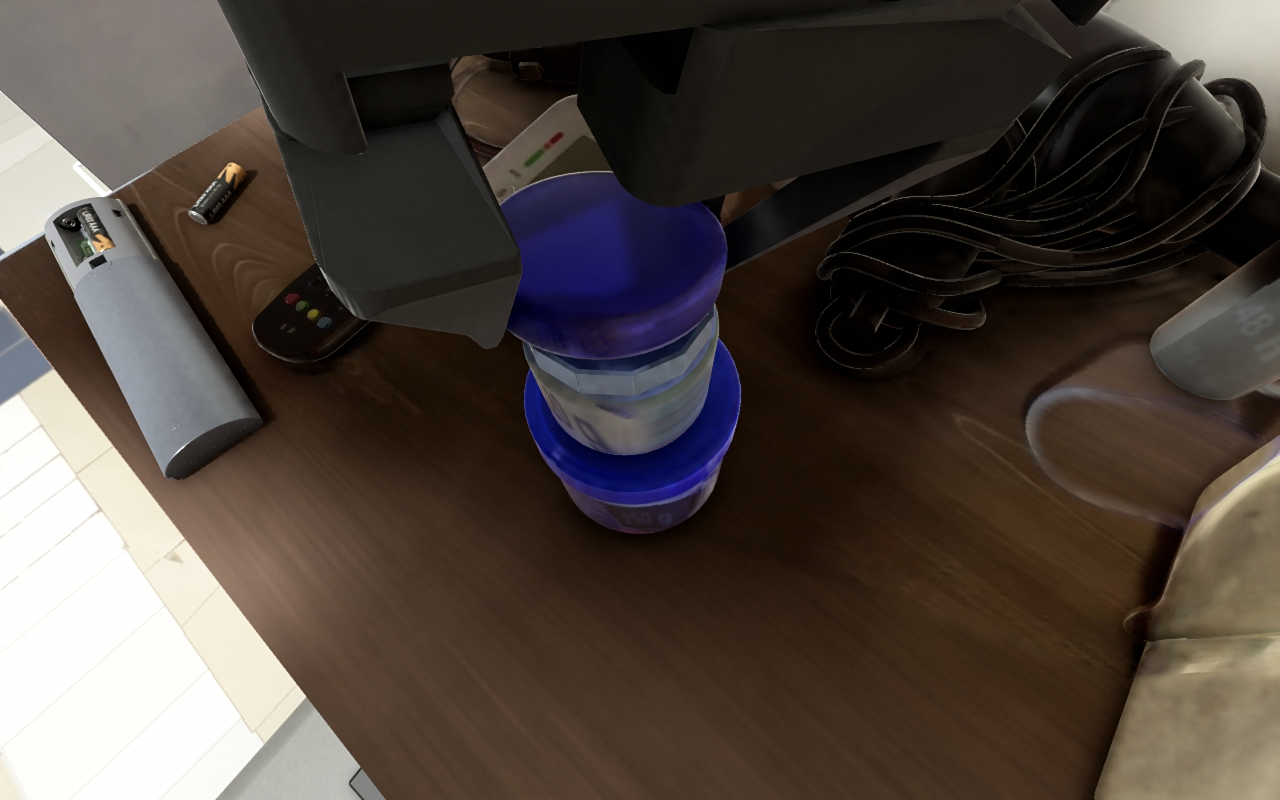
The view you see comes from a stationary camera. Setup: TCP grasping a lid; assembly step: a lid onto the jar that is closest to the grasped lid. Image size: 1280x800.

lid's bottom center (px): [601, 278]
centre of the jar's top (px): [614, 289]
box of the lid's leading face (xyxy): [484, 212, 715, 363]
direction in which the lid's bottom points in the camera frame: [-0.05, 0.61, 0.79]
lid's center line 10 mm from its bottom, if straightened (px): [597, 250]
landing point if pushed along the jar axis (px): [603, 294]
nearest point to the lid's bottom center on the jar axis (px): [612, 273]
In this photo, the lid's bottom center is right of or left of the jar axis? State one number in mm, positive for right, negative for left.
-3.0
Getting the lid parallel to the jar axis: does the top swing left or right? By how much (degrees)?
left, 7°
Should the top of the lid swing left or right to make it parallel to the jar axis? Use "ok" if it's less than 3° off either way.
left
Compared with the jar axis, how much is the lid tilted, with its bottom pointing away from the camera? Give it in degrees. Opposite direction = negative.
-10
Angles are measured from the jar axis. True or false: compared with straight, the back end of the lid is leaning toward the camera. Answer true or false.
false
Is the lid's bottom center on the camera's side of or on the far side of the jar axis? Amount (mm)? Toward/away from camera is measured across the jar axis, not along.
camera's side, 1.1 mm
